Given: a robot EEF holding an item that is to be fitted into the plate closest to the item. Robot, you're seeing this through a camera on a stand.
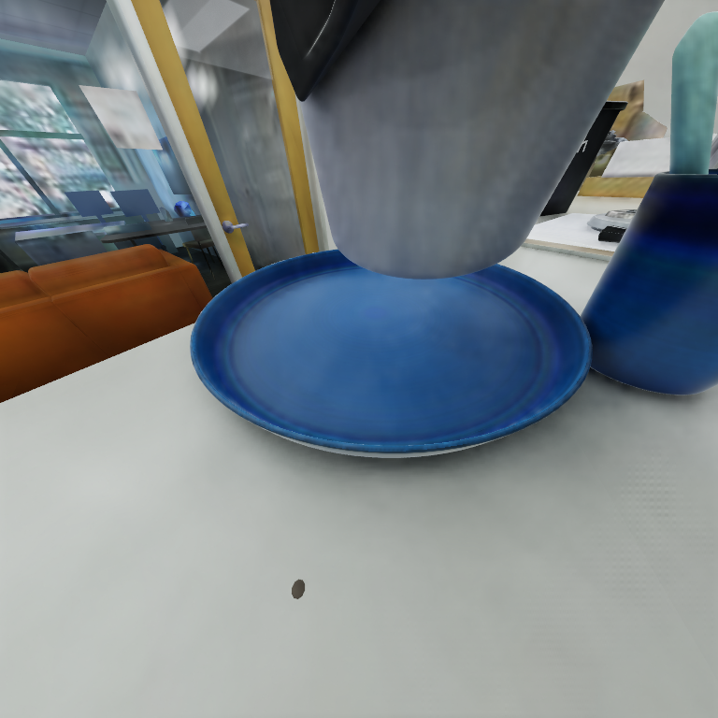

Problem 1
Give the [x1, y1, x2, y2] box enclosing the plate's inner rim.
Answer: [196, 248, 587, 443]
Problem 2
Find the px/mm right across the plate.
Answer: 1.3
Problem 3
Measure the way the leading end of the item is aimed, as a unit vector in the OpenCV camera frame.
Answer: [0.10, 0.56, 0.82]
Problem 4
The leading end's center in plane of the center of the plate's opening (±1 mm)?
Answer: No
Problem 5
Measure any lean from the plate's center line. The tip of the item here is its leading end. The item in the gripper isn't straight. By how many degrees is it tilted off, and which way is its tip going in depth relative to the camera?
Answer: 14.6°, tip away from the camera
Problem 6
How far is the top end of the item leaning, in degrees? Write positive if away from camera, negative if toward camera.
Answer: -14.6°
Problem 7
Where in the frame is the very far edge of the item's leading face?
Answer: (419, 194)
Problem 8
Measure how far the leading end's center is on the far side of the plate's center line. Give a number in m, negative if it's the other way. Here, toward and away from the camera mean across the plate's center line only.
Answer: 0.0085
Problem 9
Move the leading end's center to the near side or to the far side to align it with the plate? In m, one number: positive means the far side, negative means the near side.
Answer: -0.0085
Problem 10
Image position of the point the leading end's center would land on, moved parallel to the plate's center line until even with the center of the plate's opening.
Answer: (414, 287)
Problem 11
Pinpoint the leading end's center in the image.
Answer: (421, 228)
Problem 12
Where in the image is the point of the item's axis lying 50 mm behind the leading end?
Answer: (437, 109)
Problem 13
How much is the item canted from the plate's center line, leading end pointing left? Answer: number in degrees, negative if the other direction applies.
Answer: -1.1
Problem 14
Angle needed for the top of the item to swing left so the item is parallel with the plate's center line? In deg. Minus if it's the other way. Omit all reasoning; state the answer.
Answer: -1.1
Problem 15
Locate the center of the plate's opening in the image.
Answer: (376, 290)
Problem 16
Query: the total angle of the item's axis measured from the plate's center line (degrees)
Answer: 14.7°
